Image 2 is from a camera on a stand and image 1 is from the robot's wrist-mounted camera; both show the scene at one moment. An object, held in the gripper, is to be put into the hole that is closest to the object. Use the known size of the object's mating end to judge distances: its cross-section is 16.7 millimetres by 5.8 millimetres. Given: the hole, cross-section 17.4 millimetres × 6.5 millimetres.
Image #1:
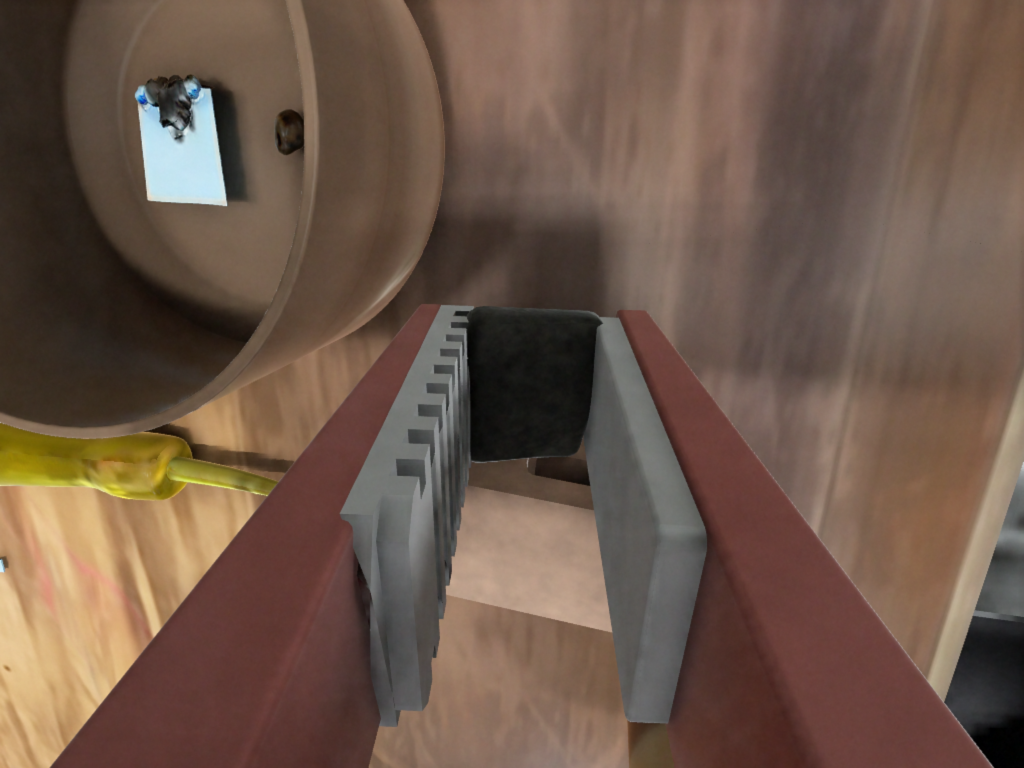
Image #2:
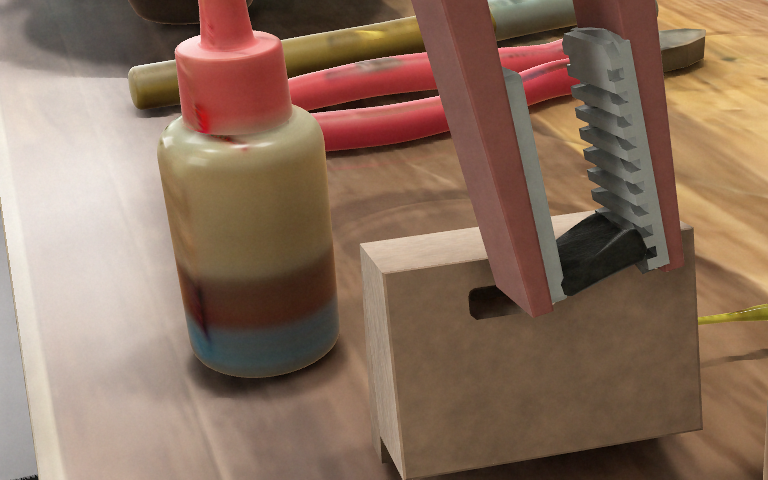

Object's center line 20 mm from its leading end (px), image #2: [600, 265]
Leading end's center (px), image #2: [565, 242]
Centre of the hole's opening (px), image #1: [578, 471]
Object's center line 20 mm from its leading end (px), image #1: [539, 323]
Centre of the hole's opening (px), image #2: [512, 298]
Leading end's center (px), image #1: [522, 454]

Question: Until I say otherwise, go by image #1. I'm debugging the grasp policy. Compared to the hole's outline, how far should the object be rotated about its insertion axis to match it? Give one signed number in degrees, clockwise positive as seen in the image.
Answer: 20°

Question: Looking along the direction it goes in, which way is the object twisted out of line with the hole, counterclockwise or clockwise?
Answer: It's twisted 20° counterclockwise out of line.

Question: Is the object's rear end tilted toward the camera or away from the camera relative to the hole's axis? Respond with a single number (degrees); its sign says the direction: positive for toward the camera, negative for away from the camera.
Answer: 1
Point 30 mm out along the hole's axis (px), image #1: [610, 300]
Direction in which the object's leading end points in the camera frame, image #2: [-0.17, -0.20, 0.97]

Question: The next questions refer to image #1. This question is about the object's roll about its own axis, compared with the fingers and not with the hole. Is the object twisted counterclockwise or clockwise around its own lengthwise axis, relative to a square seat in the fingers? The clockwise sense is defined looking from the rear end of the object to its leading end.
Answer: Counterclockwise
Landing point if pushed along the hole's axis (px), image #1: [515, 512]
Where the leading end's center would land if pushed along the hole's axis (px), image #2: [548, 230]

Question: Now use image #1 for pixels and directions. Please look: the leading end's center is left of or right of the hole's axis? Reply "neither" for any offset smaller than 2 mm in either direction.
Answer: Left

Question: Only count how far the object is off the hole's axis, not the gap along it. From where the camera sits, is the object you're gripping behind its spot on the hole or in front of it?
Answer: In front

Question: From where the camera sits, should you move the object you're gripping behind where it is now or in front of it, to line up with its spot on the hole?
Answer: Behind
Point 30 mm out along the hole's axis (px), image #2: [560, 343]
